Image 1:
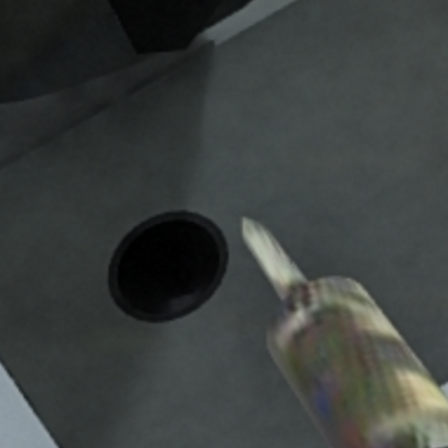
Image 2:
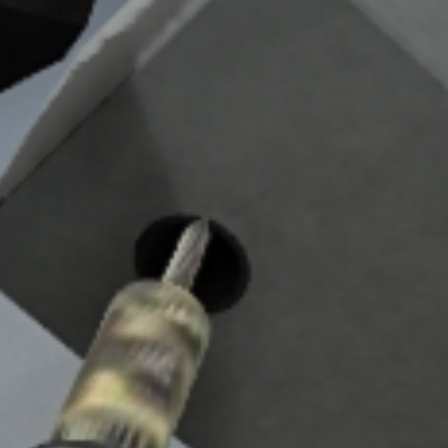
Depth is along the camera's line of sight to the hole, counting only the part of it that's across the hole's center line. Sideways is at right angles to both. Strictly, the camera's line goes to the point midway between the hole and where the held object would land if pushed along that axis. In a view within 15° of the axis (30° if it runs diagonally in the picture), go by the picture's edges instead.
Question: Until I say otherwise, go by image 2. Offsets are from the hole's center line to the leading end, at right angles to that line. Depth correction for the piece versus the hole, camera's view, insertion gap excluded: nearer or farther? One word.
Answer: farther
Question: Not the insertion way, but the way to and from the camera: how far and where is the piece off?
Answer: 9.3 mm too close to the camera
